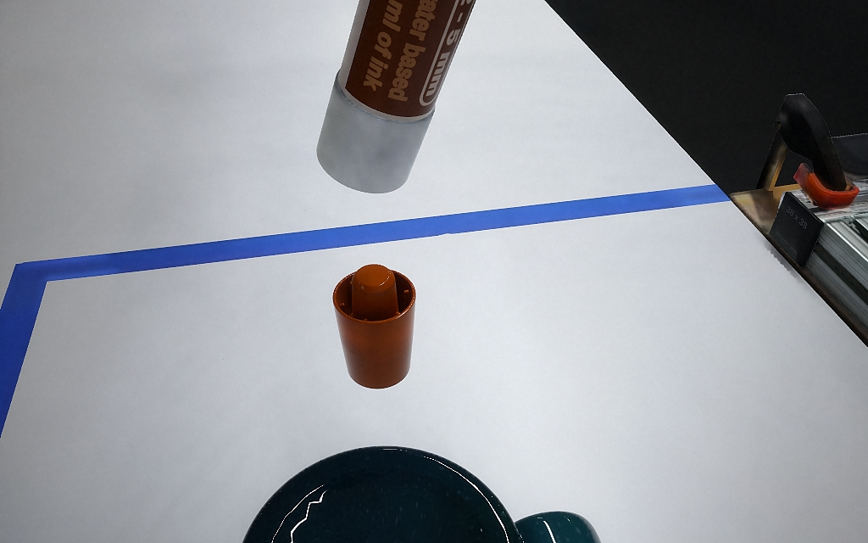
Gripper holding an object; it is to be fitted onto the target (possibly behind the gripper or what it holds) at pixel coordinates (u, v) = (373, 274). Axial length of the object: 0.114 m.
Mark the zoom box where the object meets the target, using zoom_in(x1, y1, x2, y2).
zoom_in(200, 0, 550, 350)
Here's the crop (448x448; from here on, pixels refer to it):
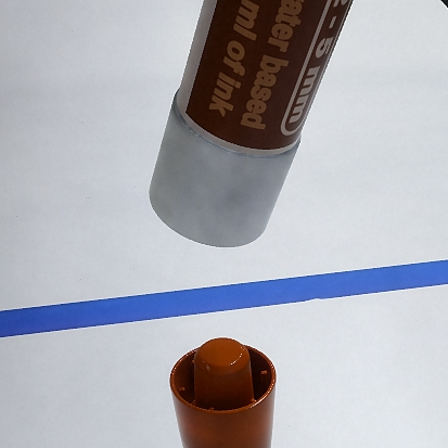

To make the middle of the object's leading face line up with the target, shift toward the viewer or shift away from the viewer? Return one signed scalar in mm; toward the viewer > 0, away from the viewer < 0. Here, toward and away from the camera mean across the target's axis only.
1.7

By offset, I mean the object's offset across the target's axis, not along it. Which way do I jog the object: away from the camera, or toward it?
toward

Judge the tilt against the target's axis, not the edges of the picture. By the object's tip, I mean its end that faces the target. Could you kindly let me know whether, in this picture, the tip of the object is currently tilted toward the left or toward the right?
The tip is tilted toward the left.

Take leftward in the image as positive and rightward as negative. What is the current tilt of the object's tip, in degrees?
17°

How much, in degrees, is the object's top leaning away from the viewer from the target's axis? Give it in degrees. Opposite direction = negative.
-7

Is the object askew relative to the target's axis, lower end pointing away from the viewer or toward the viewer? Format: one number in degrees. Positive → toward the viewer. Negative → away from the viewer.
-7
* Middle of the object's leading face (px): [208, 206]
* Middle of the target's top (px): [221, 351]
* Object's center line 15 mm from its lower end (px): [236, 122]
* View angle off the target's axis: 49°
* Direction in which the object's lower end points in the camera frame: [-0.32, 0.66, 0.68]
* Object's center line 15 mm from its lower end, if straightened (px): [202, 112]
